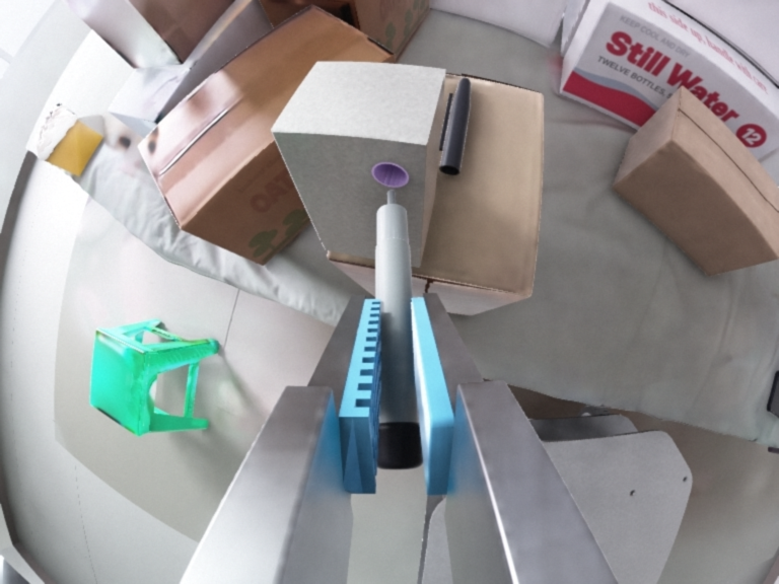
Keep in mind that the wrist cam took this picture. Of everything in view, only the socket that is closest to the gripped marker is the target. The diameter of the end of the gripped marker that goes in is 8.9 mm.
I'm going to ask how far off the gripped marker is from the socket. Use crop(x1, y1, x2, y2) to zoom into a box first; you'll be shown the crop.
crop(310, 110, 450, 250)
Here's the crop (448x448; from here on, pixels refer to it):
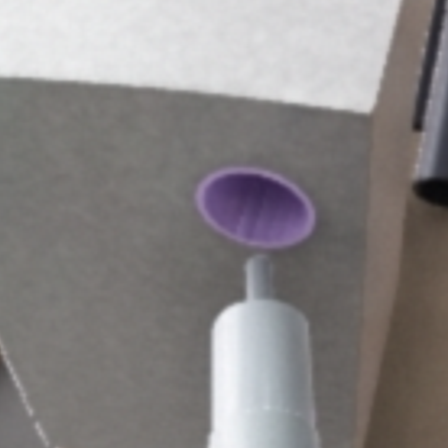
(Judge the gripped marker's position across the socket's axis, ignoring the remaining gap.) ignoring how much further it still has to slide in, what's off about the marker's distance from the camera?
it's too far
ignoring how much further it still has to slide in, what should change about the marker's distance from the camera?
make it closer
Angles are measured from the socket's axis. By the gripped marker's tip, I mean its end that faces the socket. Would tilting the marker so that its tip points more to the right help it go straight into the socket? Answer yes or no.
yes
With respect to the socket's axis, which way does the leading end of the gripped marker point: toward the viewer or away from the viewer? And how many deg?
away, 8.5 deg
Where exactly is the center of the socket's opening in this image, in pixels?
(255, 209)
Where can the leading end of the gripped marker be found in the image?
(259, 257)
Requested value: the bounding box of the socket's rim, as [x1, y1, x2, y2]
[202, 172, 308, 242]
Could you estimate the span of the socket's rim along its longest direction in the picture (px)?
108 px
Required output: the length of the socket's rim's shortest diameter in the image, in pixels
66 px
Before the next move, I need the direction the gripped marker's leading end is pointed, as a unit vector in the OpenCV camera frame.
[-0.02, -0.90, 0.44]
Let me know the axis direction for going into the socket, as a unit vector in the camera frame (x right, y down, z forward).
[0.23, -0.91, 0.34]
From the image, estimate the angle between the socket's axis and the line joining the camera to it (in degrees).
51.3 deg
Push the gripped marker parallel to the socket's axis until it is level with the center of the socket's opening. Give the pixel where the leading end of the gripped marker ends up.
(265, 235)
